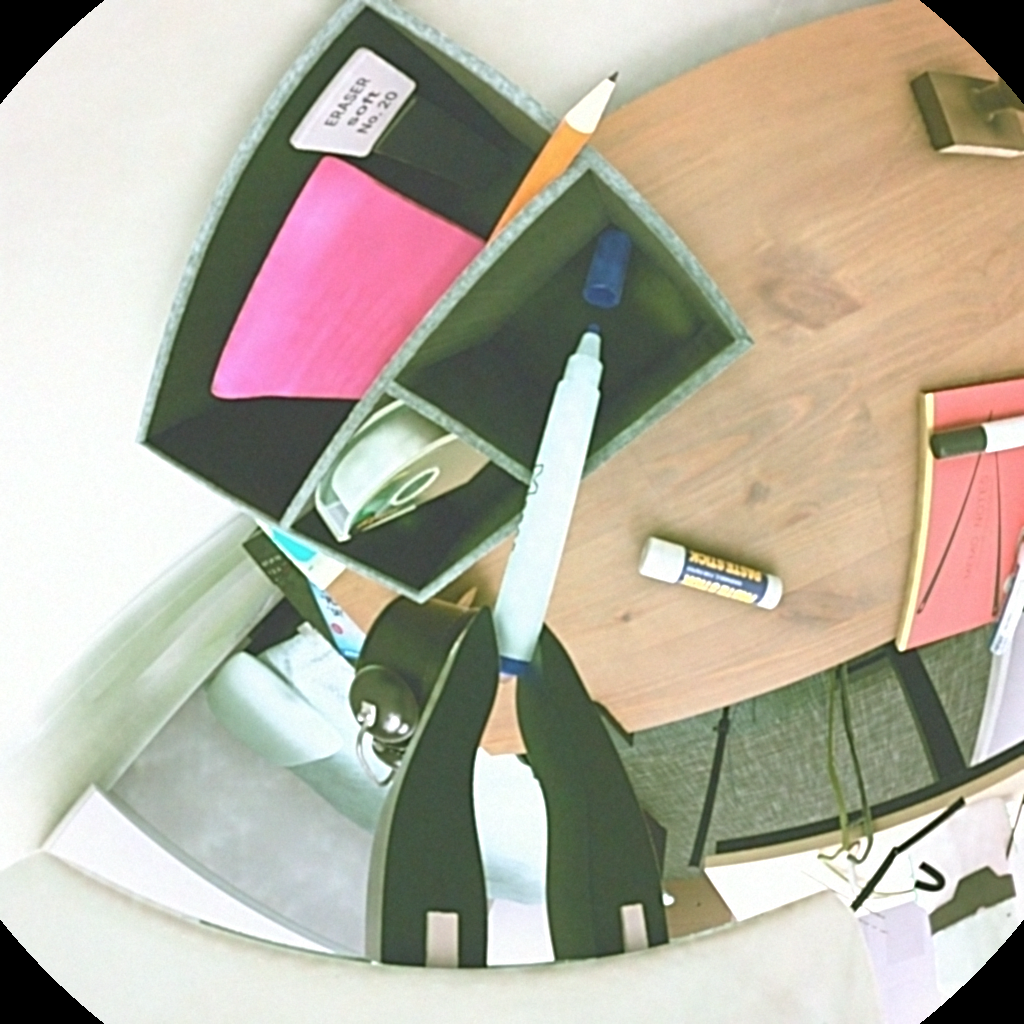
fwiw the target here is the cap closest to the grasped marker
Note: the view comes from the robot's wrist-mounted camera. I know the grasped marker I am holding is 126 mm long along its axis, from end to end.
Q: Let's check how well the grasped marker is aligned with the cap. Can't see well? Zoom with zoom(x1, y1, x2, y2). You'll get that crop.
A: zoom(530, 250, 690, 410)
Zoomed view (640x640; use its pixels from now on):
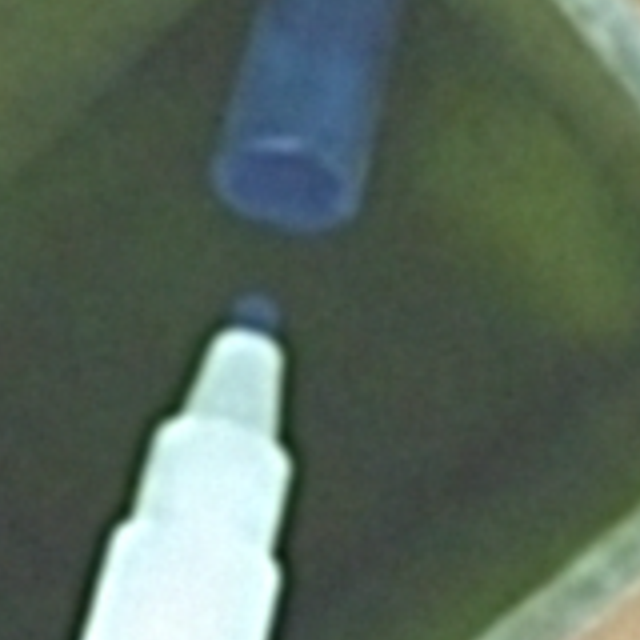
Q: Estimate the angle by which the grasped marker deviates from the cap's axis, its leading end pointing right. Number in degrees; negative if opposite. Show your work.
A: Leading end at (259, 304)
30 mm back along its center line: (192, 570)
If it were straight, that would be at (187, 578)
The difference has a component of 3.1 px right
At about 11.52 px/mm, that's 3.1 / 11.52 = 0.3 mm
Its tail end leans asin(0.3 / 30) = 1° that way, so its leading end points left
So: -1
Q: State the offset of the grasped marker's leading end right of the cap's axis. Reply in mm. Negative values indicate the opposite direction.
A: 0.4
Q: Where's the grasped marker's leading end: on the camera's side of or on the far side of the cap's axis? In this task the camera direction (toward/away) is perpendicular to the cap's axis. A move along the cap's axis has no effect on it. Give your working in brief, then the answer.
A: Leading end at (259, 304), cap at (285, 186)
Gap along the axis ≈ 18.7 mm
Pushed straight in, it lands at (296, 157)
Its miss has a component of 31.5 px towards the camera
Scale that way ≈ 5.94 px/mm
Offset = 31.5 / 5.94 = 5.3 mm
So: camera's side
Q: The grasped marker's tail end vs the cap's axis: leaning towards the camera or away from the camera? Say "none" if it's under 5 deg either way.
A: none
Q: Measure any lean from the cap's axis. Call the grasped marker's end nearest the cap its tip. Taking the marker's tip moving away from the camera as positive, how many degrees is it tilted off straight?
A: 3°
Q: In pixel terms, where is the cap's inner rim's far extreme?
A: (276, 220)
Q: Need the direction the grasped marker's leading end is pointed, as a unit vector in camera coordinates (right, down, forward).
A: [0.27, -0.94, 0.20]
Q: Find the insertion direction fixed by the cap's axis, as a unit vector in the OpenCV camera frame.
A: [0.28, -0.95, 0.14]
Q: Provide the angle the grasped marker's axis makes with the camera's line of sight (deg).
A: 53 deg
